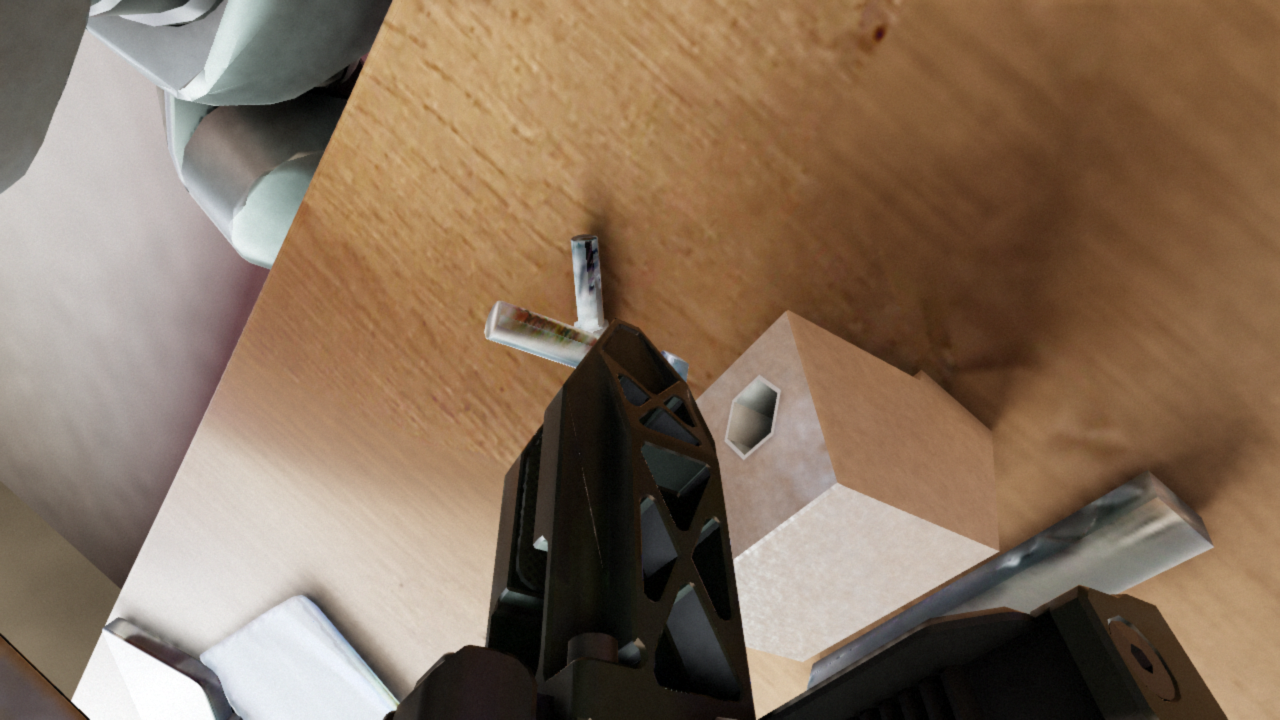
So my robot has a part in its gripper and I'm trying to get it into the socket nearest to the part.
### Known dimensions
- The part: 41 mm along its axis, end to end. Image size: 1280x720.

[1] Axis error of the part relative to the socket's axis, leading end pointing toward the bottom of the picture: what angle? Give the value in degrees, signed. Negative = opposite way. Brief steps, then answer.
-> Leading end at [673, 381]
30 mm back along its center line: [545, 337]
If it were straight, that would be at [545, 325]
The difference has a component of 11.1 px toward the bottom of the picture
At about 5.27 px/mm, that's 11.1 / 5.27 = 2.1 mm
Its back end leans asin(2.1 / 30) = 4° that way, so its leading end points toward the top of the picture
Answer: -4

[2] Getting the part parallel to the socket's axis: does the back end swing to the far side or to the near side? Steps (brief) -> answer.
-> Leading end at [673, 381]
30 mm back along its center line: [545, 337]
If it were straight, that would be at [545, 325]
The difference has a component of 3.6 px to the near side
At about 1.45 px/mm, that's 3.6 / 1.45 = 2.5 mm
Its back end leans asin(2.5 / 30) = 5° that way, so its leading end points to the far side
Answer: Far side

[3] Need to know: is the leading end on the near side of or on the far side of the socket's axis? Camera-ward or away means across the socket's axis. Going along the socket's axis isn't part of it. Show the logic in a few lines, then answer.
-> Leading end at [673, 381], socket at [751, 416]
Gap along the axis ≈ 19.8 mm
Pushed straight in, it lands at [747, 414]
Its miss has a component of 4.9 px to the far side
Scale that way ≈ 2.57 px/mm
Offset = 4.9 / 2.57 = 1.9 mm
Answer: Far side
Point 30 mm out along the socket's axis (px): [636, 365]
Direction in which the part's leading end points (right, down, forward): [0.83, 0.29, 0.48]
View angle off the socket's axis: 56°
